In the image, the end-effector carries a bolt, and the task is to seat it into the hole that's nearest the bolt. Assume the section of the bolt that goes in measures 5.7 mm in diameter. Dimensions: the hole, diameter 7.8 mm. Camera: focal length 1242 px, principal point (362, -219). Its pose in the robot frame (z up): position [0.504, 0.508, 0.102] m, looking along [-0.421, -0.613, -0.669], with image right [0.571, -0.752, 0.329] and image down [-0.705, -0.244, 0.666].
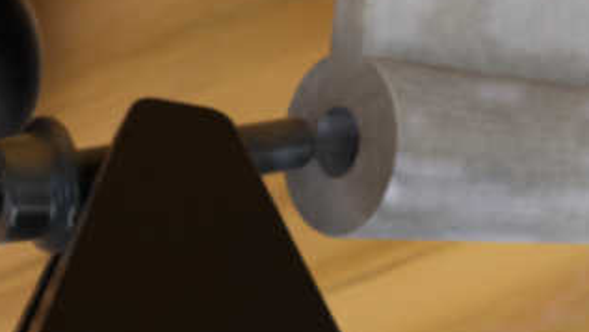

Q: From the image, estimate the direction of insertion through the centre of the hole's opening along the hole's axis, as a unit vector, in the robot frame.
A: [0.00, -1.00, 0.00]
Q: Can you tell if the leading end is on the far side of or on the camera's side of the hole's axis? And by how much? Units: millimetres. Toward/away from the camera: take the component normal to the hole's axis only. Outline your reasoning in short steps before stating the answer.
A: Leading end at (301, 141), hole at (336, 141)
Gap along the axis ≈ 2.1 mm
Pushed straight in, it lands at (315, 142)
Its miss has a component of 21.4 px away from the camera
Scale that way ≈ 5.57 px/mm
Offset = 21.4 / 5.57 = 3.8 mm
Final answer: far side, 3.8 mm
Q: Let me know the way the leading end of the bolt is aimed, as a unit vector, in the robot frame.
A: [0.16, -0.98, -0.13]
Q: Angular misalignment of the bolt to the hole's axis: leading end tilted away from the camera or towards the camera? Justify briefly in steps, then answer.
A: If it were straight, the bolt would be seen about 52° from end-on
It's seen about 55° from end-on
Its rear end leans 55 - 52 = 3° away from the camera, so its leading end points towards the camera
Final answer: towards
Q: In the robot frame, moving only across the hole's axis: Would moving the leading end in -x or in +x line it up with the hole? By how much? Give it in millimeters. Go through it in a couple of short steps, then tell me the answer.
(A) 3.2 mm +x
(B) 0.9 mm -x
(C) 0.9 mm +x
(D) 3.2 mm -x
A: Move down in the image ≈ -0.3 mm, along [-0.60, 0.00, 0.80]
Move away from the camera ≈ -3.8 mm, along [-0.80, 0.00, -0.60]
x: -0.3 × -0.6 + -3.8 × -0.8 = 3.2 mm
Final answer: A
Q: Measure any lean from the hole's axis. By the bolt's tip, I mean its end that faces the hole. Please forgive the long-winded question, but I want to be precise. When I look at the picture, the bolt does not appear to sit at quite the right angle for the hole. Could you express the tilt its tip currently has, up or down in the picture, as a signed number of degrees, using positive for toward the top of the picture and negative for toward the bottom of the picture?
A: +11°
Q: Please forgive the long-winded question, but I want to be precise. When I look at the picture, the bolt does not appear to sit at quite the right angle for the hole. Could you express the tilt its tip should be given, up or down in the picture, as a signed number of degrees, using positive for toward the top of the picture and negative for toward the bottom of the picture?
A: -11°
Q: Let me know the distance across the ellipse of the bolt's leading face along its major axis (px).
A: 53 px
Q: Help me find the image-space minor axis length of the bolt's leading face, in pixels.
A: 29 px
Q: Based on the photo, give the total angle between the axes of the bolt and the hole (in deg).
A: 12°
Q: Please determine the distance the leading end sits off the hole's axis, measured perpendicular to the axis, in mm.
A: 3.9 mm
